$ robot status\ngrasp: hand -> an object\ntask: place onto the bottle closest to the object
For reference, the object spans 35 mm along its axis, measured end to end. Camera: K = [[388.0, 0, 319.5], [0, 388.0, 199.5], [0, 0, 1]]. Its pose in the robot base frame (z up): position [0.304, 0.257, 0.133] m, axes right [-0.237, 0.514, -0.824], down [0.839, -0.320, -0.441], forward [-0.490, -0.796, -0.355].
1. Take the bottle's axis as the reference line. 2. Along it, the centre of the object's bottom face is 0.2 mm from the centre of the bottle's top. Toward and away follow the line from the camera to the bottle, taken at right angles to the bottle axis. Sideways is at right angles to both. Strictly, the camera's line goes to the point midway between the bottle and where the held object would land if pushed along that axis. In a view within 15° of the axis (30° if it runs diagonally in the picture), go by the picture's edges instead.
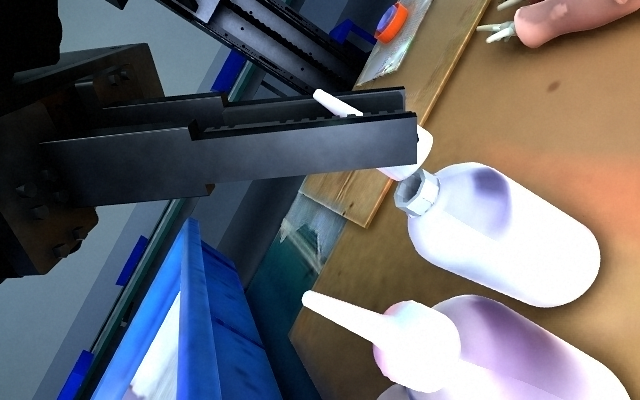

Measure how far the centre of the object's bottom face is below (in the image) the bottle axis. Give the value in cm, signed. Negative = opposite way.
-0.78
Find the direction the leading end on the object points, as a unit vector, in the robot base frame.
[0.02, -0.01, -1.00]
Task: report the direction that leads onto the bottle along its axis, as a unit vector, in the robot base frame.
[0.00, 0.00, -1.00]
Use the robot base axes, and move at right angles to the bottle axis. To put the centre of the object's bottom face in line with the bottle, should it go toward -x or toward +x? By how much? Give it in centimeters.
1.02 cm +x
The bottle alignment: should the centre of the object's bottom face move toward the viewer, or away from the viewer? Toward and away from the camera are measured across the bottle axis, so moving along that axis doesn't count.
Toward
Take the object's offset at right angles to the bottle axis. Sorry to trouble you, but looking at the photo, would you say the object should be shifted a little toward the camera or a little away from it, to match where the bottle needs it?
toward
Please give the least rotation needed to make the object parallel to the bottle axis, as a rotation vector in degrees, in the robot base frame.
[0, 1, 0]
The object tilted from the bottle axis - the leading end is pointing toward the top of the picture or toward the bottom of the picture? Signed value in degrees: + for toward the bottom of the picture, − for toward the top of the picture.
1
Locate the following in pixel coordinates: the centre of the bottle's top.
(408, 187)
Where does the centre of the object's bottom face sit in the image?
(413, 157)
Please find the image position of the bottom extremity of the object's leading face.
(397, 181)
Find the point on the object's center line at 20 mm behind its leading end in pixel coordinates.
(360, 121)
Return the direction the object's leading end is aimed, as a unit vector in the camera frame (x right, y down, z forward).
[0.82, 0.46, 0.35]
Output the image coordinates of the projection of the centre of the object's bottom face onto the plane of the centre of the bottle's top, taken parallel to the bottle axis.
(414, 158)
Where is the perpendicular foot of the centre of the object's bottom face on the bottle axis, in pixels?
(408, 187)
